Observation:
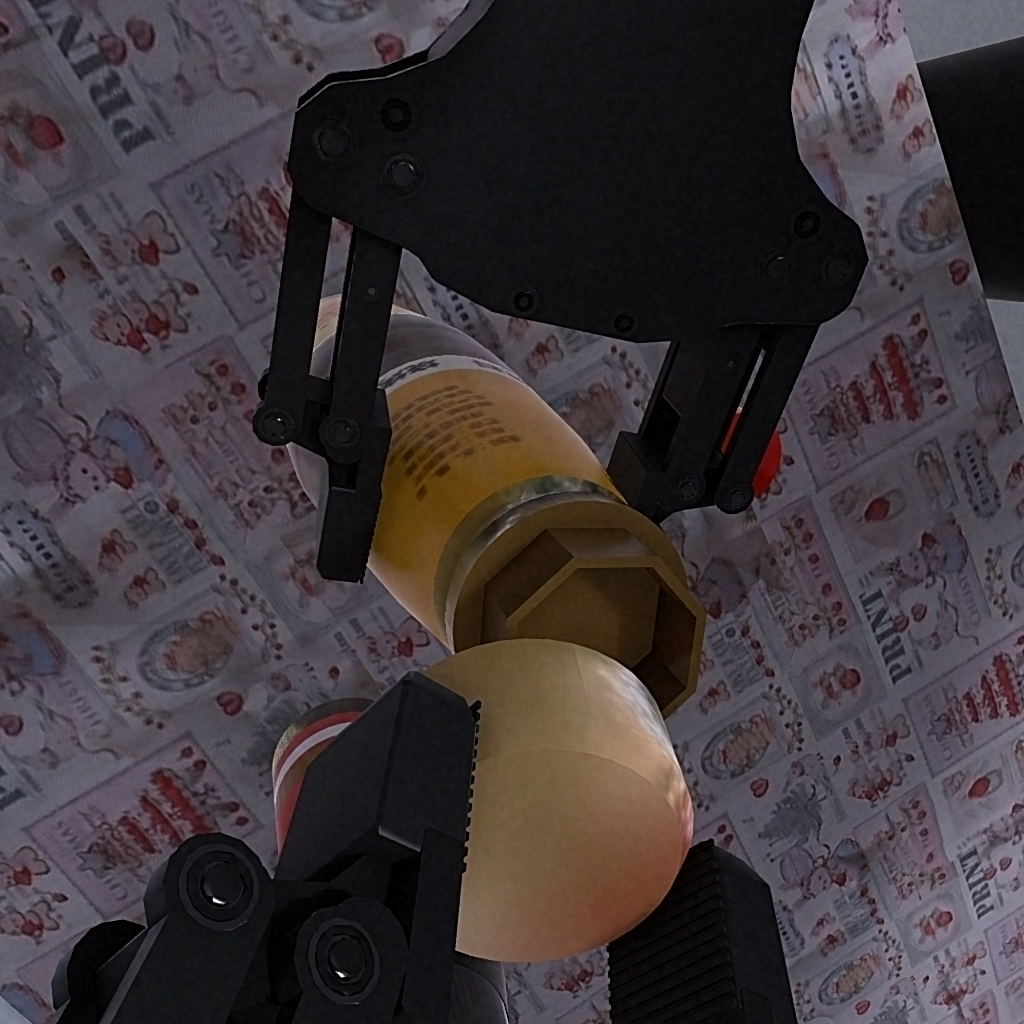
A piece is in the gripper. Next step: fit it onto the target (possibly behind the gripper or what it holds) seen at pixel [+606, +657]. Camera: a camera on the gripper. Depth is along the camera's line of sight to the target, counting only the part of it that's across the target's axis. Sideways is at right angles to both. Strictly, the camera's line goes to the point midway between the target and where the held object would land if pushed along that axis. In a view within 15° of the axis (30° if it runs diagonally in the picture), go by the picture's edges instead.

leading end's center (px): (521, 757)
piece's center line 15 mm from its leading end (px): (536, 858)
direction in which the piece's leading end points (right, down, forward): [-0.09, -0.46, 0.88]
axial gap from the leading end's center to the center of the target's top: 9.0 mm
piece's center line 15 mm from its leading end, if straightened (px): (558, 834)
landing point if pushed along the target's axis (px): (503, 719)
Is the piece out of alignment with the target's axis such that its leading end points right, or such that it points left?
right
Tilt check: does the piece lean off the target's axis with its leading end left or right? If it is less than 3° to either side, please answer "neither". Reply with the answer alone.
right
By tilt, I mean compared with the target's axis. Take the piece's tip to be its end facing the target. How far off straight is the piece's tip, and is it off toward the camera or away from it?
5°, toward the camera
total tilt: 14°
